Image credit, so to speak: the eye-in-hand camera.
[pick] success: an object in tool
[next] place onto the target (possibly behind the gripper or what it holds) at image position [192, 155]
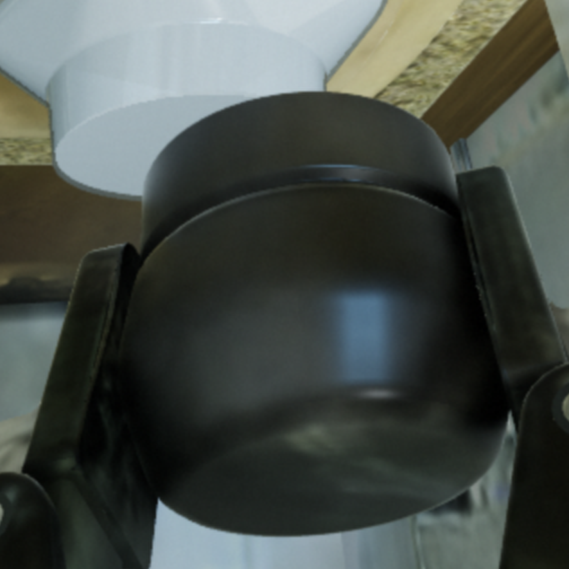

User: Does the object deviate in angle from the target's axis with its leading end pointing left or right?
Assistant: right
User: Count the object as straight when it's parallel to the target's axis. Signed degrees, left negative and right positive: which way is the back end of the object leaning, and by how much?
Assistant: -2°
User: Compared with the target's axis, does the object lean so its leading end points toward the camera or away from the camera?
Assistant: away
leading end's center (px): (299, 190)
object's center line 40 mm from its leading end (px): (329, 456)
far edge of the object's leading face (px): (301, 270)
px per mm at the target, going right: 6.6
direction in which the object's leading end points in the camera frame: [-0.10, -0.72, 0.69]
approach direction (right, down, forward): [-0.13, -0.87, 0.48]
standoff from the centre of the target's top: 6.9 mm
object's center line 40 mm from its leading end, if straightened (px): (336, 474)
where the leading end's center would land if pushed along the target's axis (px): (293, 148)
